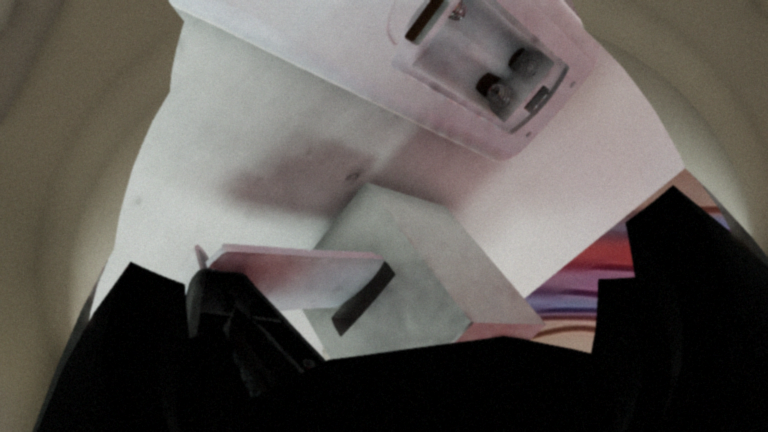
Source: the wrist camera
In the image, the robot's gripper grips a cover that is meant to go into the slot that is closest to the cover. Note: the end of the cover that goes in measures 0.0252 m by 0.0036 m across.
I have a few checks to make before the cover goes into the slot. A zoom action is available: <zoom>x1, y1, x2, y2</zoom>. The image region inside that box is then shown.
<zoom>110, 70, 450, 410</zoom>
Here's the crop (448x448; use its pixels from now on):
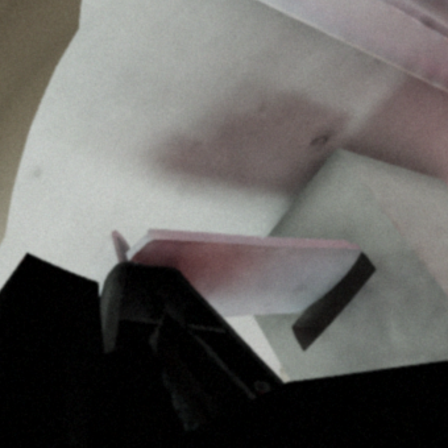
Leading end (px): [335, 278]
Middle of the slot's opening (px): [331, 300]
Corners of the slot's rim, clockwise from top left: [359, 246], [377, 270], [304, 353], [289, 328]
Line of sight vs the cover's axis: 41.1 degrees
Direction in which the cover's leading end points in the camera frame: [0.63, 0.09, 0.77]
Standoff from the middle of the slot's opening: 1.6 mm
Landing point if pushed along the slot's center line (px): [340, 279]

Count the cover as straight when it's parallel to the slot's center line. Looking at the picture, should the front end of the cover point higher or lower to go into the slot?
lower

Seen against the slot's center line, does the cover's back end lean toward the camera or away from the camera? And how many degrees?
Away, 0.7 degrees

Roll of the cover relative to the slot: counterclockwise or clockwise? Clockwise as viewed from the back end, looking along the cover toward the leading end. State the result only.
Clockwise

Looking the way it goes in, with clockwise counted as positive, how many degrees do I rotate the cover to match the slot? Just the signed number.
-6.4

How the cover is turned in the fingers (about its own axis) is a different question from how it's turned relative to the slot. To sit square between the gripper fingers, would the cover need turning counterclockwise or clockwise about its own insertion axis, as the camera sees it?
Counterclockwise

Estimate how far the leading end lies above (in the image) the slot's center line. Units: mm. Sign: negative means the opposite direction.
+5.4

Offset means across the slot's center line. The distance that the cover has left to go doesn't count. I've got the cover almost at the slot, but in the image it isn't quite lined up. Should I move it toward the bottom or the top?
bottom

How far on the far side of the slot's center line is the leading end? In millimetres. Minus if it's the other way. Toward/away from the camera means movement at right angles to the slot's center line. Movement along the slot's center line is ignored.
-2.0

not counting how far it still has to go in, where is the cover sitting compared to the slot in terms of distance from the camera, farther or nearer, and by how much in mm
nearer, 2.0 mm
